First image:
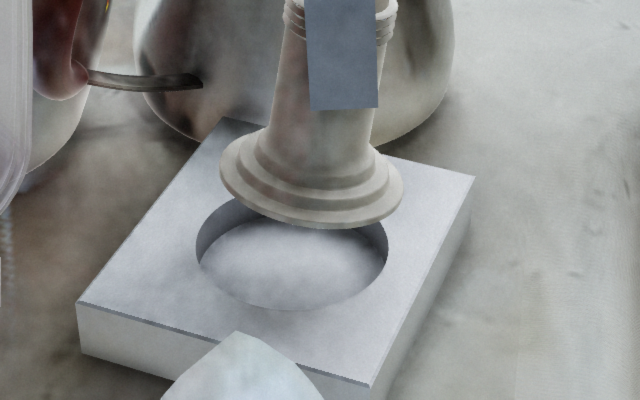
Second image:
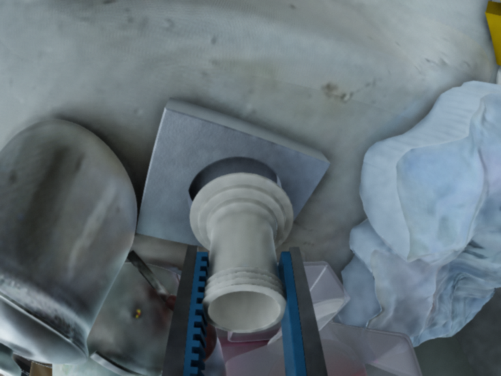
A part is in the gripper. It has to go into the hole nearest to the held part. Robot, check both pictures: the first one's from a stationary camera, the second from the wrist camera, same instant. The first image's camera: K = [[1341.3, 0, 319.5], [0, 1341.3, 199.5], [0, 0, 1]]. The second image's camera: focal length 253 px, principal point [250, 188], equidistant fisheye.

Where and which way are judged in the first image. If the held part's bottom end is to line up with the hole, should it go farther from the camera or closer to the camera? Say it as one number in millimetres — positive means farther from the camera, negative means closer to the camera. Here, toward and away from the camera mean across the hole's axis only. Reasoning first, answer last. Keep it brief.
The first image: leading end at [311, 179], hole at [292, 244]
The second image: leading end at [241, 219], hole at [235, 198]
Let g be the gap along the axis, d the offset away from the first image's camera, and s the offset to the right in the first image
s ≈ 5.1 mm
In the first image it looks 17.8 mm out along the axis: 0.76 g + 0.64 d - 0.01 s = 17.8
In the second image it looks 1.0 mm across the axis (right is positive): -0.99 d + 0.15 s = 1.0
Solving: g = 23.7 mm, d = -0.2 mm
Answer: +0.2

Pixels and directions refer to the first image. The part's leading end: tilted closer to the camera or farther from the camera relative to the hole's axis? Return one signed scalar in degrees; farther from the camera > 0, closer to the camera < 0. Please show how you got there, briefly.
If it were straight, the part would be seen about 53° from end-on
It's seen about 60° from end-on
Its back end leans 60 - 53 = 7° farther from the camera, so its leading end points closer to the camera
Answer: -7

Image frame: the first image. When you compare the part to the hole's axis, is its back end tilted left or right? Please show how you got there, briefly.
Leading end at [311, 179]
20 mm back along its center line: [322, 114]
If it were straight, that would be at [312, 118]
The difference has a component of 10.3 px right
At about 3.79 px/mm, that's 10.3 / 3.79 = 2.7 mm
Its back end leans asin(2.7 / 20) = 8° that way, so its leading end points left
Answer: right
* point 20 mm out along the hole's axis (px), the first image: [292, 188]
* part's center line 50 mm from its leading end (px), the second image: [243, 303]
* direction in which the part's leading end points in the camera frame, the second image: [-0.04, -0.46, 0.88]
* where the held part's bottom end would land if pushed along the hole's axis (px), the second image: [236, 191]
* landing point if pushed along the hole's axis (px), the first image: [310, 245]
